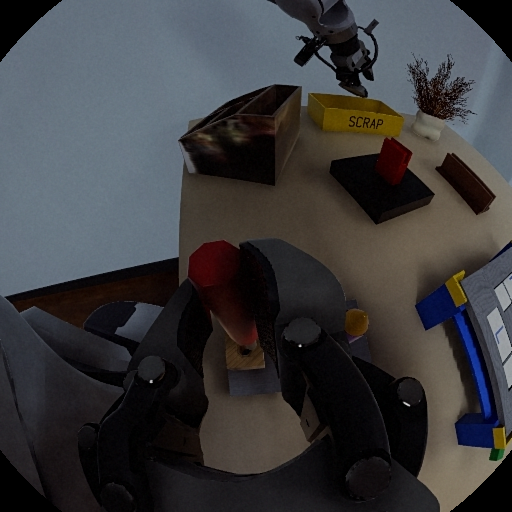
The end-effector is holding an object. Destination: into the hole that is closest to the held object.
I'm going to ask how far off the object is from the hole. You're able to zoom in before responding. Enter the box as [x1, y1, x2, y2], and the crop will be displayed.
[220, 310, 320, 410]
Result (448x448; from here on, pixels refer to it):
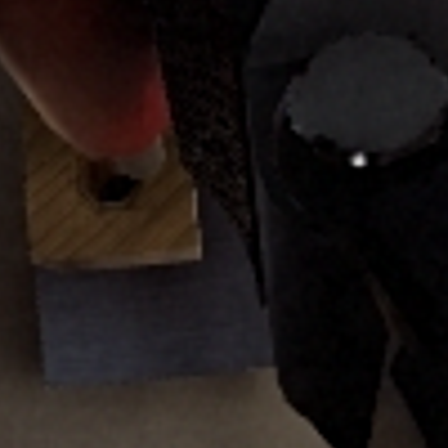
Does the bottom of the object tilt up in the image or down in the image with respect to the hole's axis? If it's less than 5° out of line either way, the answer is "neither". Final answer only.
neither
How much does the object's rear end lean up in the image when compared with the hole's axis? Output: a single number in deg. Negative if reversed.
3
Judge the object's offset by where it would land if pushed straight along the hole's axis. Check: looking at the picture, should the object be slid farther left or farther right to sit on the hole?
Farther left
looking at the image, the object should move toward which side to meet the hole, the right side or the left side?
the left side
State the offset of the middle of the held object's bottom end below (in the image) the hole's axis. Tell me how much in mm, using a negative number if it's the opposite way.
-3.1
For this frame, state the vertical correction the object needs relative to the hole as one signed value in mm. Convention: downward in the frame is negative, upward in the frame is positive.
-3.1 mm
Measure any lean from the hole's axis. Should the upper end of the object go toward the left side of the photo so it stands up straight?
No
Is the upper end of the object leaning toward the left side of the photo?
Yes
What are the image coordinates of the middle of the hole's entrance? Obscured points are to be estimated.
(106, 175)
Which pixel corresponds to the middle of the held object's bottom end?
(141, 156)
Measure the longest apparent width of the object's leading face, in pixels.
48 px
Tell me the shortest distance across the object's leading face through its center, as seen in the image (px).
45 px
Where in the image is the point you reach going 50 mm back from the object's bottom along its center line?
(102, 76)
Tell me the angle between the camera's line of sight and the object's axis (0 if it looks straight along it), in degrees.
14°
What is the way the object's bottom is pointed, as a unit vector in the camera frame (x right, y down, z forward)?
[0.08, 0.58, 0.81]
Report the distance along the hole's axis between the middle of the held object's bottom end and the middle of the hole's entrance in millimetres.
Hard to tell from nearly end-on: probably 0 to 14 mm. A look from the side would help.
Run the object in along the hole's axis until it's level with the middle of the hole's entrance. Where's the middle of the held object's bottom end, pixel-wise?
(141, 158)
